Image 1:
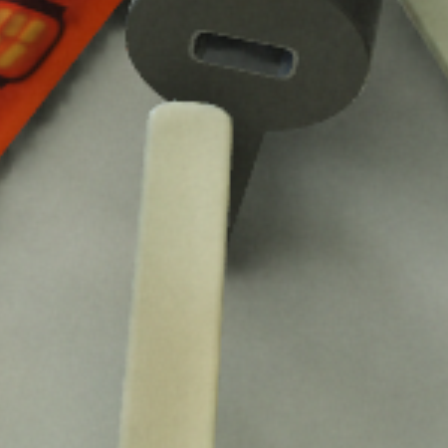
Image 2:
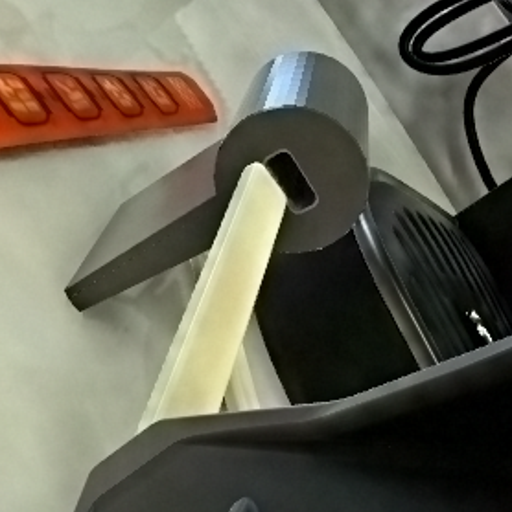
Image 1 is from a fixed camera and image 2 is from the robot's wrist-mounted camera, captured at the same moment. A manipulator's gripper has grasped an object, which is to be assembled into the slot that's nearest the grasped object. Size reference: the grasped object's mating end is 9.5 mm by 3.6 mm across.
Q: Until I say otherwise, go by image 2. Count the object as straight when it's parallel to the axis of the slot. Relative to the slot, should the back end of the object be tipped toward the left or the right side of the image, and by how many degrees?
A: Toward the right side, 3 degrees
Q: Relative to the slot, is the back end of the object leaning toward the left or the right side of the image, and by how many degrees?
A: Toward the left side, 3 degrees
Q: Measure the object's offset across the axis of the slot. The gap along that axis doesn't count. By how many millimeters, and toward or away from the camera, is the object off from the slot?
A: 2.0 mm toward the camera.
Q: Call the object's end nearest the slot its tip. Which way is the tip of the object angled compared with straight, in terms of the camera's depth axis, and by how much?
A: Toward the camera, 15°
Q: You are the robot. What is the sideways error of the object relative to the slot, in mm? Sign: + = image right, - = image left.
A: -3.9 mm
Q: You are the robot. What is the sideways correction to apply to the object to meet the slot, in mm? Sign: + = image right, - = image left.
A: +3.9 mm
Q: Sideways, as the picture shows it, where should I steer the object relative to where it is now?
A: Further right
